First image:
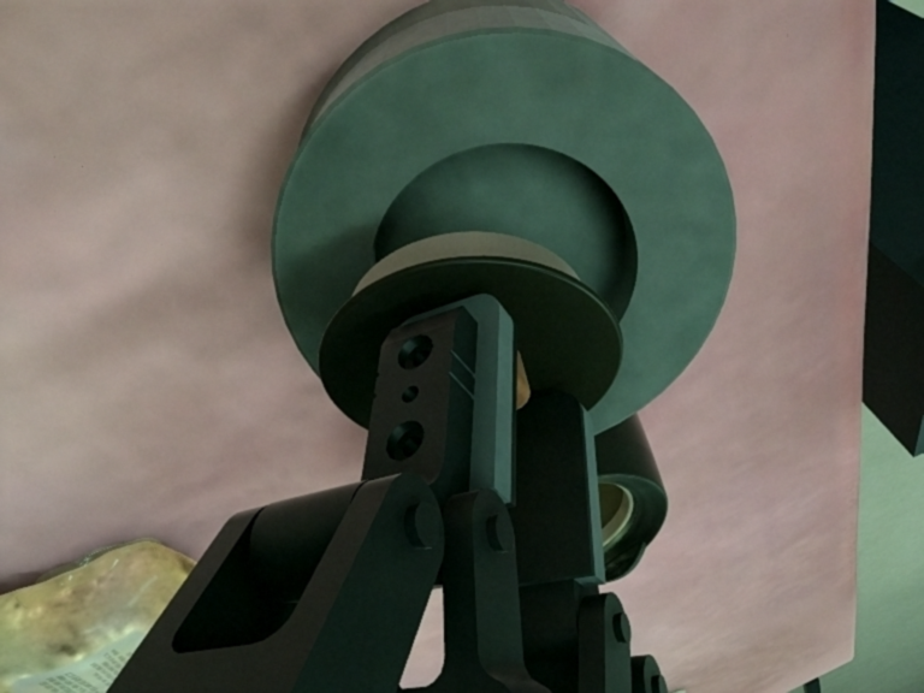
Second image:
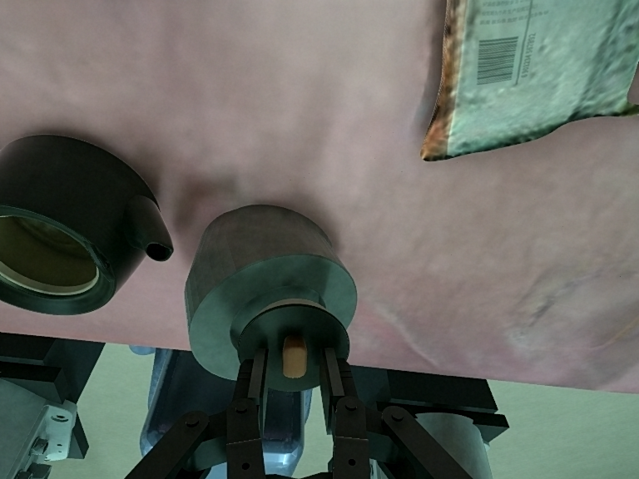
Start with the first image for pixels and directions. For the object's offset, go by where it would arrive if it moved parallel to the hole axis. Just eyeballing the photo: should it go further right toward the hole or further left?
It should go further right.
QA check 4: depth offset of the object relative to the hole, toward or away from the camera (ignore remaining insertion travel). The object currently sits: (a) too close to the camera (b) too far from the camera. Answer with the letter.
b
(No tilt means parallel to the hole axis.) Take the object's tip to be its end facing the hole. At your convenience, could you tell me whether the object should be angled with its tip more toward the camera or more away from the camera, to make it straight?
Away
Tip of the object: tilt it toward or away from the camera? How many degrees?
Away, 19°
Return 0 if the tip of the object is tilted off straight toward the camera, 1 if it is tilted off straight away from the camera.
0
